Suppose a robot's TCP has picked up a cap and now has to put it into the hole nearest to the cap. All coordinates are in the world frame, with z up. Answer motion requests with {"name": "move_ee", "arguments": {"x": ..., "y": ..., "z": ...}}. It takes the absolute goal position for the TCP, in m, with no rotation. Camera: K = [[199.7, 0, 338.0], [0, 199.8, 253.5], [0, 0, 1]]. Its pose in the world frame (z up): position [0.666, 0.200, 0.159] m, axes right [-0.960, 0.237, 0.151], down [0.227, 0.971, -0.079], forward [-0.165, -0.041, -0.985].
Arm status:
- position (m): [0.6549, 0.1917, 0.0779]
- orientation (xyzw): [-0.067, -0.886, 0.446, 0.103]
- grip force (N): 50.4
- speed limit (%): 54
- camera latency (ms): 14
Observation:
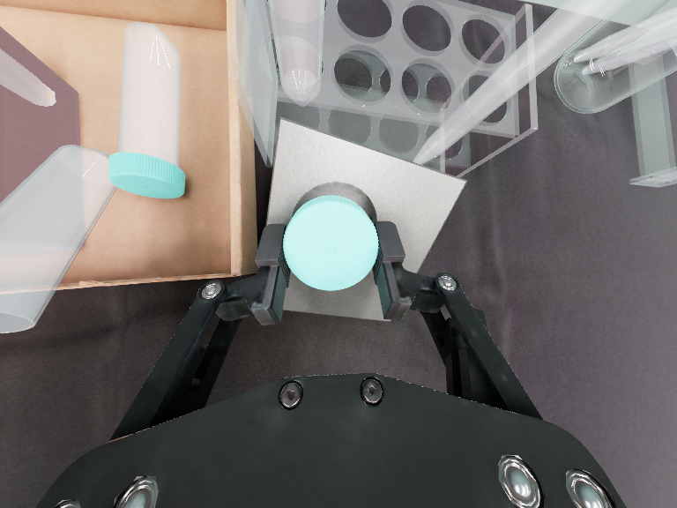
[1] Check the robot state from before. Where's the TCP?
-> [0.6549, 0.1917, 0.0779]

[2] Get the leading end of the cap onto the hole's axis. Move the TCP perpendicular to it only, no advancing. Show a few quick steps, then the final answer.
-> Now at [0.6549, 0.1917, 0.0779]
Move by [-0.0032, 0.0001, 0.0004]
x: 0.6549 - 0.0032 = 0.6517
y: 0.1917 + 0.0001 = 0.1918
z: 0.0779 + 0.0004 = 0.0783
=> {"name": "move_ee", "arguments": {"x": 0.6517, "y": 0.1918, "z": 0.0783}}
